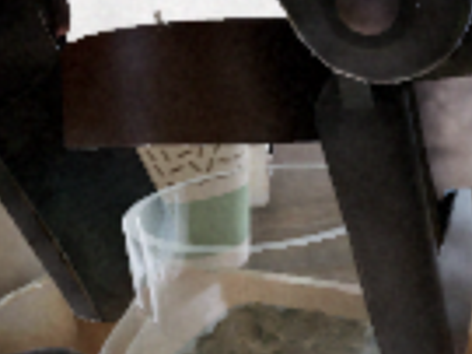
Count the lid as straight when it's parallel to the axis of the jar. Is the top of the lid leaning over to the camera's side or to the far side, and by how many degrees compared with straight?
To the far side, 11 degrees.
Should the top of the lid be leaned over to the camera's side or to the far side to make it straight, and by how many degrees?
To the camera's side, 11 degrees.
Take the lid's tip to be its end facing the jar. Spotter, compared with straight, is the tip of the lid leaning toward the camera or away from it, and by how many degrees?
Toward the camera, 11°
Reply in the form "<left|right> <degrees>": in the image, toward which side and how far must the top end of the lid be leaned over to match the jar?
left 6
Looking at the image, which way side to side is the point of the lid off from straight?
Left
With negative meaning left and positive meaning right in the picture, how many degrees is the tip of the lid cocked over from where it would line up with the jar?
-6°
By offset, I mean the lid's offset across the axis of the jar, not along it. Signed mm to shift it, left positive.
-2 mm
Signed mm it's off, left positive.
2 mm
